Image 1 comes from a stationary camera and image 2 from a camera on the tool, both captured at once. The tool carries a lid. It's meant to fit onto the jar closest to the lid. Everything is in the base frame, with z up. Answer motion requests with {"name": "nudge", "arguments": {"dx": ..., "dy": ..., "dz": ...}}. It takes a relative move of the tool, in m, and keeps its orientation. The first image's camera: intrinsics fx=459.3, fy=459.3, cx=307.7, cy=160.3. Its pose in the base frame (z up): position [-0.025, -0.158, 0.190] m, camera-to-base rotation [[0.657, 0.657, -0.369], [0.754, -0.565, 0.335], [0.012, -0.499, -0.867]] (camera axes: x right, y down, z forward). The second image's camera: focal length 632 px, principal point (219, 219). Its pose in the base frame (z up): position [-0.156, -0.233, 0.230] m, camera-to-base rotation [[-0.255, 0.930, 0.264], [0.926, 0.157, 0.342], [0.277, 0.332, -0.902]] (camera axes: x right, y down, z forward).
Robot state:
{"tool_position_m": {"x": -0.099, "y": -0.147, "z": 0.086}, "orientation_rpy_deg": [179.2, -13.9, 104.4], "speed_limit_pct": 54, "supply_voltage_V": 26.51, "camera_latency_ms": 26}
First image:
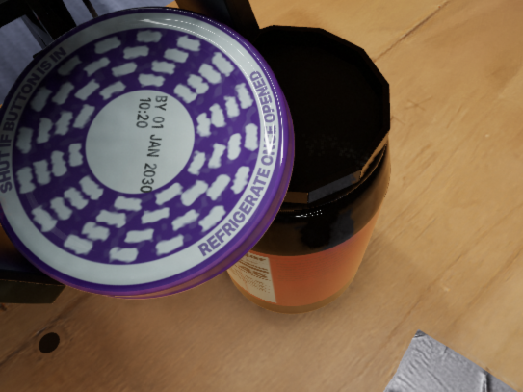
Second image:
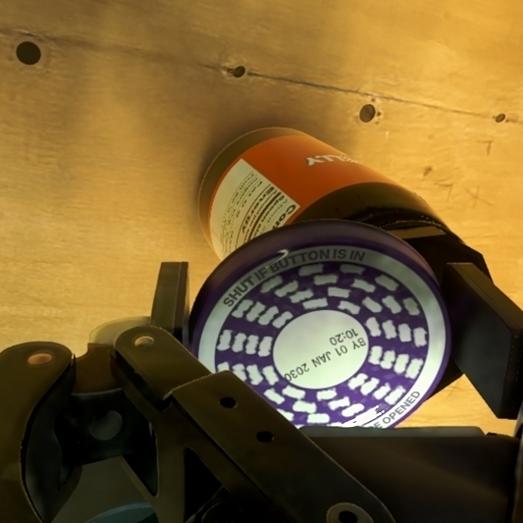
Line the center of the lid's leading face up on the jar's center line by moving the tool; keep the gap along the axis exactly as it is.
{"name": "nudge", "arguments": {"dx": 0.001, "dy": 0.040, "dz": 0.000}}
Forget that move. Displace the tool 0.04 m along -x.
{"name": "nudge", "arguments": {"dx": -0.040, "dy": 0.000, "dz": 0.000}}
